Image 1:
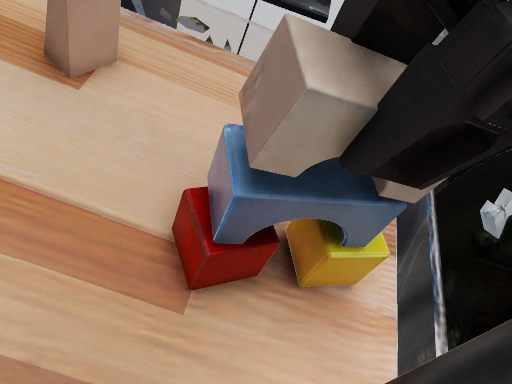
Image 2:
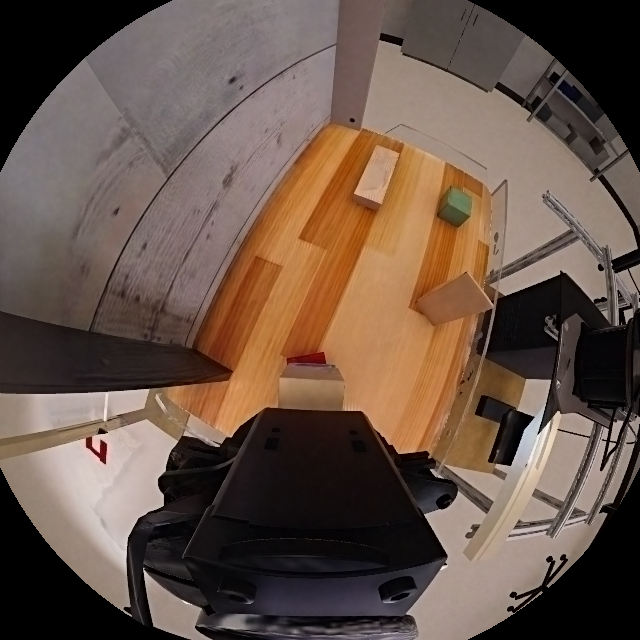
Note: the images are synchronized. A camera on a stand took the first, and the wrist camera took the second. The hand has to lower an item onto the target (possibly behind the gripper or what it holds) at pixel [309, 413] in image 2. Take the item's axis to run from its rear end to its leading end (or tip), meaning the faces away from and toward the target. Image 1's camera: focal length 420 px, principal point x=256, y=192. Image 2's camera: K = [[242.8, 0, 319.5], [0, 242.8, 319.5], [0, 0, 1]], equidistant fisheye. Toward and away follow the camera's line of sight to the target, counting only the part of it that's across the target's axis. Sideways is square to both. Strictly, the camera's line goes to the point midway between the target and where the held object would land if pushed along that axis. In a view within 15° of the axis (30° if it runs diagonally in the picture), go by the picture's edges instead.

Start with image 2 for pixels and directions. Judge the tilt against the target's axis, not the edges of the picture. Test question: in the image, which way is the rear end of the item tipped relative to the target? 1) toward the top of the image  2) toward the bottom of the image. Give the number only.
2
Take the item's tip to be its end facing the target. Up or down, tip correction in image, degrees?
Down 9°
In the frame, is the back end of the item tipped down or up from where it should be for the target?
down
